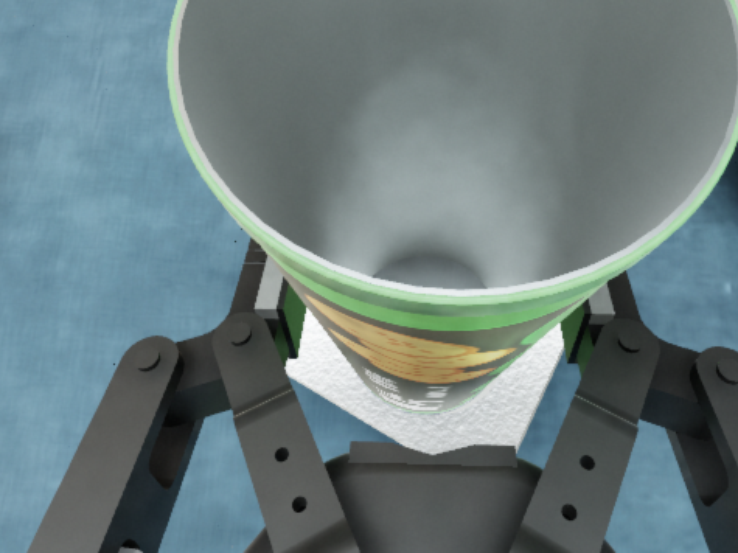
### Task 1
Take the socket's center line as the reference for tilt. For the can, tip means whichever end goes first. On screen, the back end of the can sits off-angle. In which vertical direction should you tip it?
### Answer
Down
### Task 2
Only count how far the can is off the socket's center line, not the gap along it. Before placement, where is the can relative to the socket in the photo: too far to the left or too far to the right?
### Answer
It's too far to the left.
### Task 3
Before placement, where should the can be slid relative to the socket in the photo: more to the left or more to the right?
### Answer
It should be slid more to the right.
